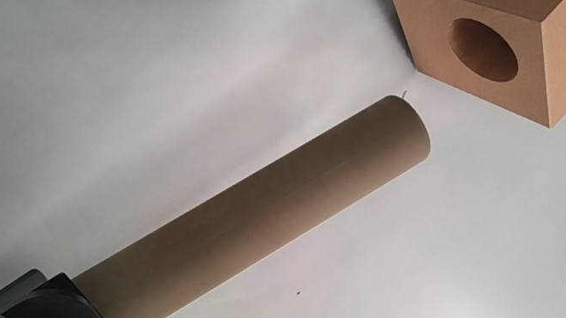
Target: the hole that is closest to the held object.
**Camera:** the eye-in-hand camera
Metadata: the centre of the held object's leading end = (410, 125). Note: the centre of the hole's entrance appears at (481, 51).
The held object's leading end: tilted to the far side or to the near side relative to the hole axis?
Far side

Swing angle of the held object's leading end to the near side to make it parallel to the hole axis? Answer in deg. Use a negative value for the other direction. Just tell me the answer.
2

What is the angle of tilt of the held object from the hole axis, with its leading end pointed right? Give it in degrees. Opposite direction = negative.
15

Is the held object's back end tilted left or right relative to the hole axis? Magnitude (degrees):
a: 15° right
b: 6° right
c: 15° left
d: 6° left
c

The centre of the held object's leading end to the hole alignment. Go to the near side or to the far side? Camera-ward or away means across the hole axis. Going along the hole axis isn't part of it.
Near side

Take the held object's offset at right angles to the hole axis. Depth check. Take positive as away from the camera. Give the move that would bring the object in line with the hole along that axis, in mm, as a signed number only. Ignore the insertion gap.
-1.9
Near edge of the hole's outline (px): (498, 33)
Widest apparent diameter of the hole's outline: 85 px
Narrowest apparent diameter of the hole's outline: 46 px
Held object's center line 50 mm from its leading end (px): (287, 198)
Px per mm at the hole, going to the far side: 1.5
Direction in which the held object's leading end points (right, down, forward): [0.86, -0.50, 0.14]

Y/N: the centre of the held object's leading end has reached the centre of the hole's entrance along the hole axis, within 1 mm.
No
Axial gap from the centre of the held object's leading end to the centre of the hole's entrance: 36.6 mm
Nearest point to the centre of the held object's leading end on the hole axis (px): (412, 123)
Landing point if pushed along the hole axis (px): (478, 53)
